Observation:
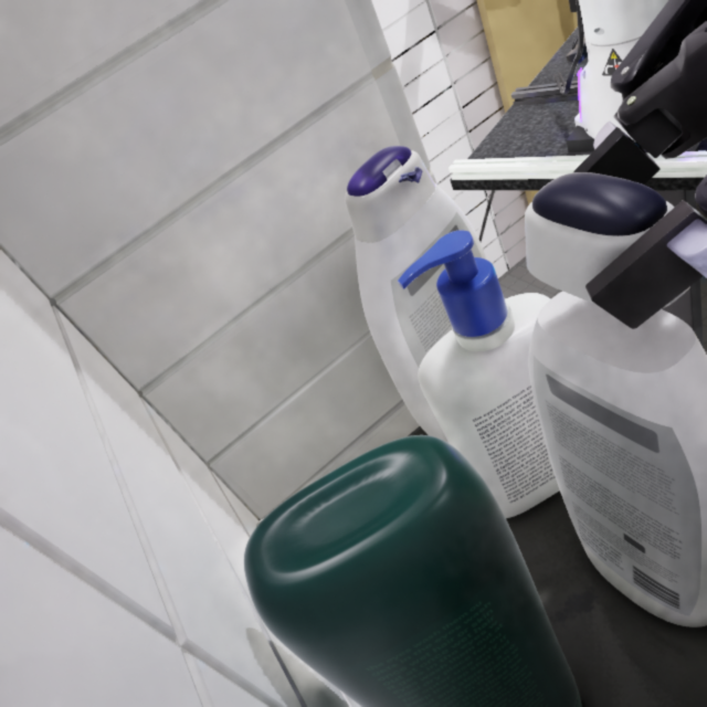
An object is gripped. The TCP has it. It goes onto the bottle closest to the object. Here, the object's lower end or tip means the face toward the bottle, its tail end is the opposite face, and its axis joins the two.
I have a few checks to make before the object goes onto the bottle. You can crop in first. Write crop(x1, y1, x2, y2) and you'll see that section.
crop(377, 140, 707, 470)
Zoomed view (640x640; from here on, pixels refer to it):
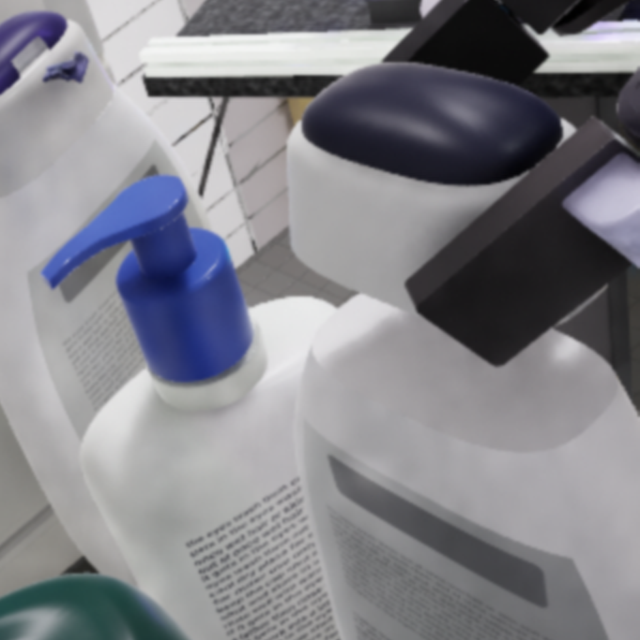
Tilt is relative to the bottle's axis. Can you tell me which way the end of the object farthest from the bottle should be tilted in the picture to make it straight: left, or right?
Left
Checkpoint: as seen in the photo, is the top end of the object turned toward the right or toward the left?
right
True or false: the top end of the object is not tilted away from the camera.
False
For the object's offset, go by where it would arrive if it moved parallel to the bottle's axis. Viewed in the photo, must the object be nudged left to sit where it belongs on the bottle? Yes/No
Yes
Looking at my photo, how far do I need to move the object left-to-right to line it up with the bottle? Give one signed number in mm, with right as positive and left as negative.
-1 mm
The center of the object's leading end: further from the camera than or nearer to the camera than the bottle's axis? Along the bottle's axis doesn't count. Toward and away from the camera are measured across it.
Further
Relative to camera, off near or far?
Far
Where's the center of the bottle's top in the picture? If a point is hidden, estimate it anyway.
[452, 360]
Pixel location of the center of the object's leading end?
[439, 250]
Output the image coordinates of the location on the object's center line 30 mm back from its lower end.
[420, 108]
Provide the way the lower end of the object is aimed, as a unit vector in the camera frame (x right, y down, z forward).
[0.35, 0.71, 0.61]
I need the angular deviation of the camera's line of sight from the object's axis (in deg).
53 degrees
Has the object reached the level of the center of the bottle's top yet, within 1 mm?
No
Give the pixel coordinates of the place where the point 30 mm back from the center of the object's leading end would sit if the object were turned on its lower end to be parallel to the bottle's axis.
[414, 112]
